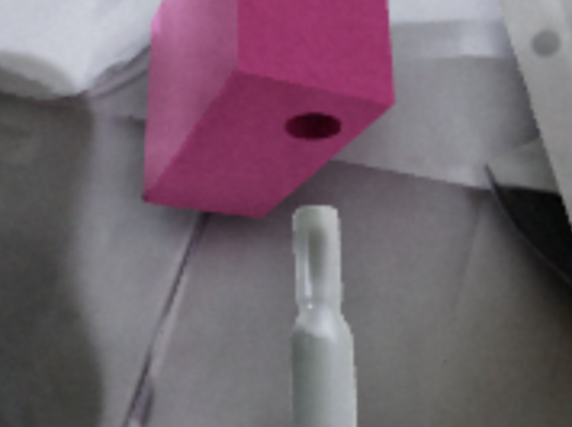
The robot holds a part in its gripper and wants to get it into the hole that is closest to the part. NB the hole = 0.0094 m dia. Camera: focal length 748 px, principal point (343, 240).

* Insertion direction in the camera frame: [-0.04, -0.95, 0.31]
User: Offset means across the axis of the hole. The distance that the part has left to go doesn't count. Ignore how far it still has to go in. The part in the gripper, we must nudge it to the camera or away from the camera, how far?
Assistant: Away from the camera, 9.4 mm.
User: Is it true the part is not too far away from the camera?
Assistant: Yes
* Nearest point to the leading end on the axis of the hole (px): (316, 231)
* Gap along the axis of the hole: 17.8 mm
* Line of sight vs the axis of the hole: 63.2°
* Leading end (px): (315, 210)
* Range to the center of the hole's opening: 12.2 cm
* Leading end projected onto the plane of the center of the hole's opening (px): (312, 98)
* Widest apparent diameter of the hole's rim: 58 px
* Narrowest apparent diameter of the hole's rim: 27 px
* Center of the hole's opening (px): (312, 127)
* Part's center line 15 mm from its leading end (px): (320, 314)
